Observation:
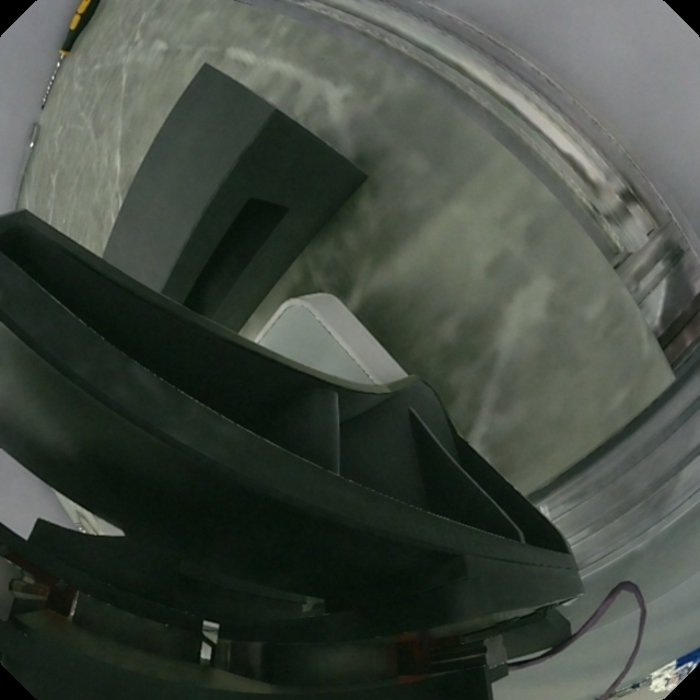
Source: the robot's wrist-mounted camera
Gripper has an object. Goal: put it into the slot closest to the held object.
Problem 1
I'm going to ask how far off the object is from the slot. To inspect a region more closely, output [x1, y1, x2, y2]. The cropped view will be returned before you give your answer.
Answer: [50, 140, 370, 460]
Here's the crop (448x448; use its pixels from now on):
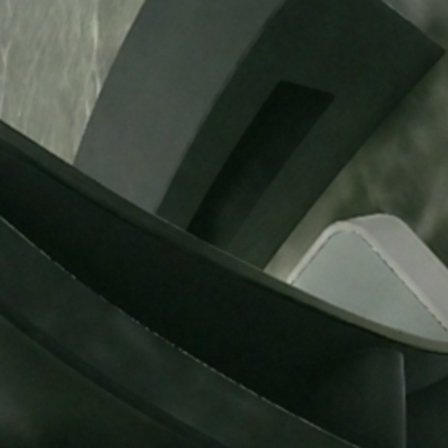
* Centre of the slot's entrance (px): (236, 195)
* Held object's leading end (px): (296, 285)
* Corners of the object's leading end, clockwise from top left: (333, 217), (376, 209), (271, 332), (227, 355)
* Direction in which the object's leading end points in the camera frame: [-0.67, -0.74, 0.06]
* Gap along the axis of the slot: 25.1 mm
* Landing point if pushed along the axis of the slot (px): (246, 225)
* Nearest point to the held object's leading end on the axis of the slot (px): (292, 263)

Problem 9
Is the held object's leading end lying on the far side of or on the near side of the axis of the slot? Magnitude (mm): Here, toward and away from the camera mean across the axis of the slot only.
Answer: Far side, 20.0 mm

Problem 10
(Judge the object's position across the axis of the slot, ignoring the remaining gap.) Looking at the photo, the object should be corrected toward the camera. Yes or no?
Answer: Yes

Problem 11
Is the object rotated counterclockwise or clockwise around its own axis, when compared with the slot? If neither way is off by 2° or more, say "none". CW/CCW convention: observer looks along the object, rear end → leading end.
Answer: none

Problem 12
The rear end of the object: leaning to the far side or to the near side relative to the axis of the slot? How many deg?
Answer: Near side, 1°
